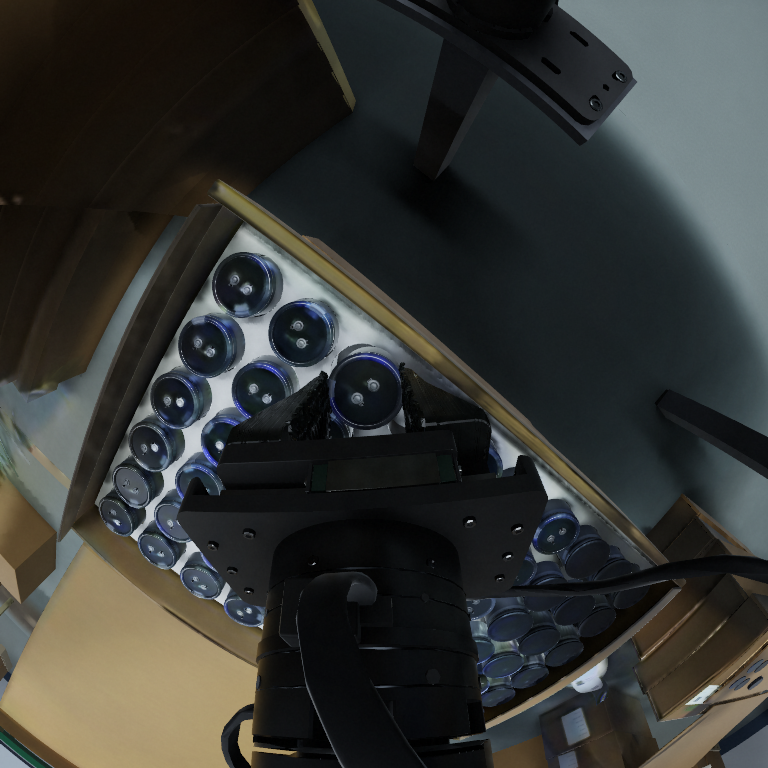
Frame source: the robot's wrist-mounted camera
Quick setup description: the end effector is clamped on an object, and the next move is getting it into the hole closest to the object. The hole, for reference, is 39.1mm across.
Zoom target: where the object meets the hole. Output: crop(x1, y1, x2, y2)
crop(300, 300, 450, 450)
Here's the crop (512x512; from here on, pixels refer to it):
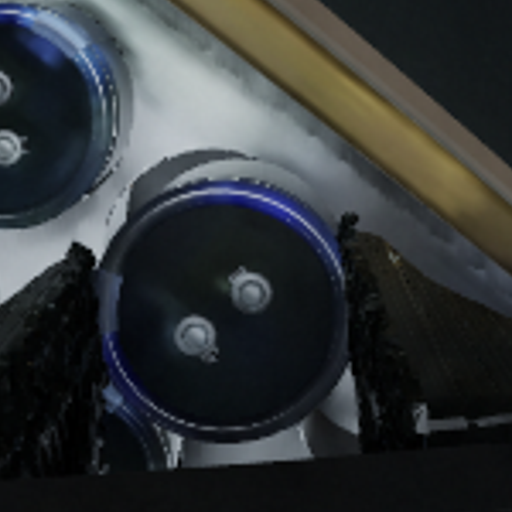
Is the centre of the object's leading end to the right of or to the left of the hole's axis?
right
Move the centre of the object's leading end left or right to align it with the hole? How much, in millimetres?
left, 5.1 mm
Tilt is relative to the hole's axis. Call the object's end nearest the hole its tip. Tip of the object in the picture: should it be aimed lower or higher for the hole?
higher
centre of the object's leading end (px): [238, 265]
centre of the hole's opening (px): [211, 257]
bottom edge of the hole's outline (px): [212, 362]
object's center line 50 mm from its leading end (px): [222, 315]
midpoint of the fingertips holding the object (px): [222, 275]
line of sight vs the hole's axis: 14 degrees
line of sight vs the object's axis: 8 degrees
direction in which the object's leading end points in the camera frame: [0.01, -0.16, 0.99]
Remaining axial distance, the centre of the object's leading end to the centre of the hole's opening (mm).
Can't tell exactly when looking along the axis: probably 0 to 19 mm. A side view would settle it.
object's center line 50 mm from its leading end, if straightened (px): [224, 350]
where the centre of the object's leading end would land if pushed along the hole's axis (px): [239, 260]
